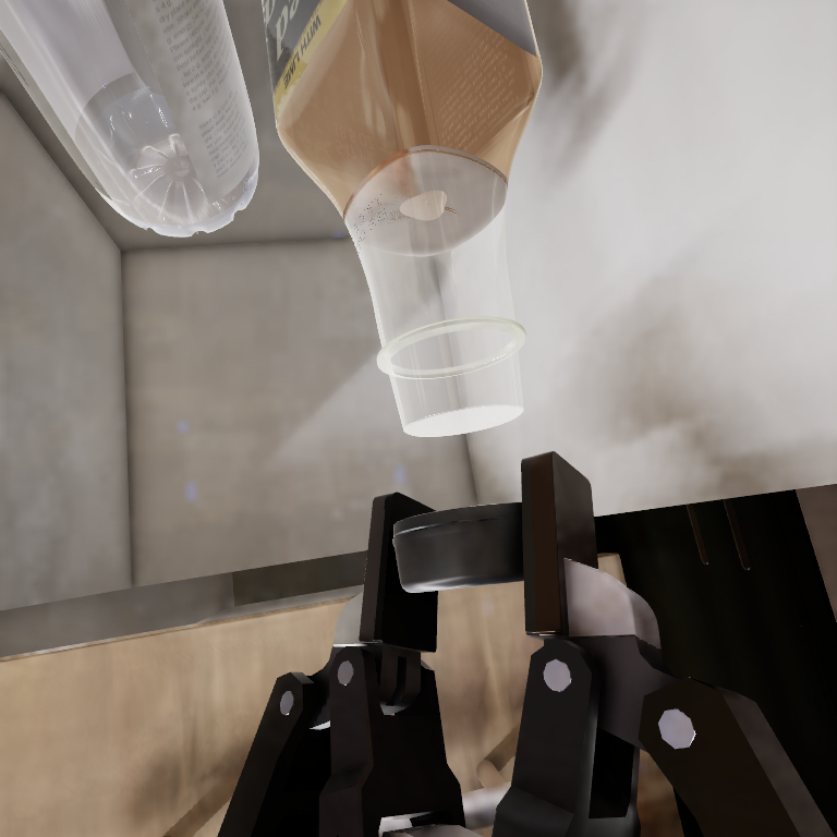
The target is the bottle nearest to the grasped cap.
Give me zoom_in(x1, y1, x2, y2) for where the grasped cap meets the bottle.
zoom_in(300, 340, 610, 650)
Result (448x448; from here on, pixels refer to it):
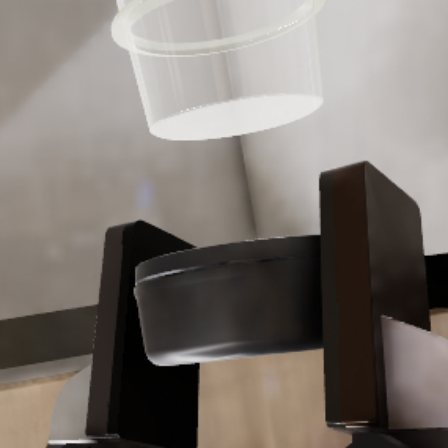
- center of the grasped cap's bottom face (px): [249, 255]
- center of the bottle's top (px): [236, 120]
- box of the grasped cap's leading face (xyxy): [134, 233, 367, 272]
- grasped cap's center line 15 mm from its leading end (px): [262, 346]
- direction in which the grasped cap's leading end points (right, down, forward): [-0.10, -0.95, 0.30]
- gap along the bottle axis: 23.2 mm
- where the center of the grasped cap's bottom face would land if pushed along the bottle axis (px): [227, 124]
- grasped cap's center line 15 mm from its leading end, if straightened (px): [265, 345]

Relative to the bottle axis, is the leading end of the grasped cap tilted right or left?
right

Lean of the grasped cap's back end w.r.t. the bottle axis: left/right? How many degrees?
left, 2 deg

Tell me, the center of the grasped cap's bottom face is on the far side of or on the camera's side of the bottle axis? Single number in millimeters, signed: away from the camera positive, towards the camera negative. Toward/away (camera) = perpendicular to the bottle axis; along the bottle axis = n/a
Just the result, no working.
+1.6

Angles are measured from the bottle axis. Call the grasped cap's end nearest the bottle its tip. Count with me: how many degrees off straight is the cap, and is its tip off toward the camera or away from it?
5 degrees, away from the camera.
